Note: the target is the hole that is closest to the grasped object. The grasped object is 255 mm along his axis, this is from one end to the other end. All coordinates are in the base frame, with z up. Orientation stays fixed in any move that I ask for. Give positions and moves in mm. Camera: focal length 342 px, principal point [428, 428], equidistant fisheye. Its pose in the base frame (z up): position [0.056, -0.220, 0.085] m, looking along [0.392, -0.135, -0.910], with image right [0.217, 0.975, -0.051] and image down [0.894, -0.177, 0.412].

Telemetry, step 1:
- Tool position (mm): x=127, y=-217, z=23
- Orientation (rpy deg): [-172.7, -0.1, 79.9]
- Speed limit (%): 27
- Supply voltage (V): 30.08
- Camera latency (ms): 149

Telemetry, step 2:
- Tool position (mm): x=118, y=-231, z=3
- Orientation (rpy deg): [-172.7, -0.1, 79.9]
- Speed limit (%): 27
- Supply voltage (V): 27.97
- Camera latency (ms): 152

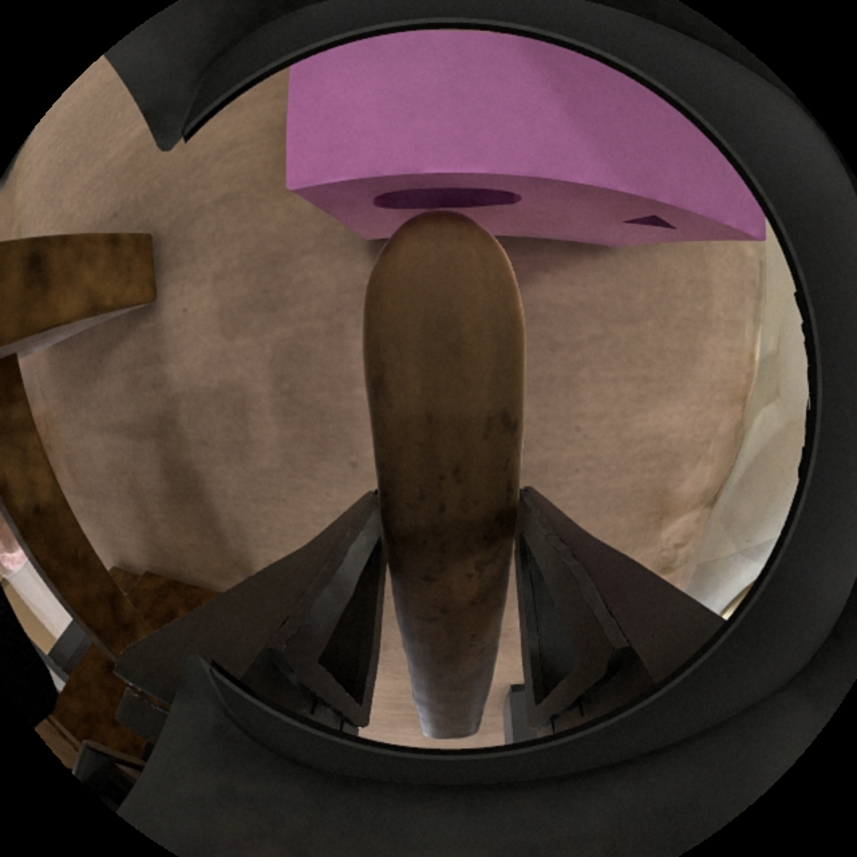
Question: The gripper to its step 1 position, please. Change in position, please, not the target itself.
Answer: x=9, y=14, z=20

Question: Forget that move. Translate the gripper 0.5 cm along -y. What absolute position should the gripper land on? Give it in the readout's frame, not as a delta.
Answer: x=118, y=-236, z=3

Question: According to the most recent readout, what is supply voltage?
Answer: 27.97 V
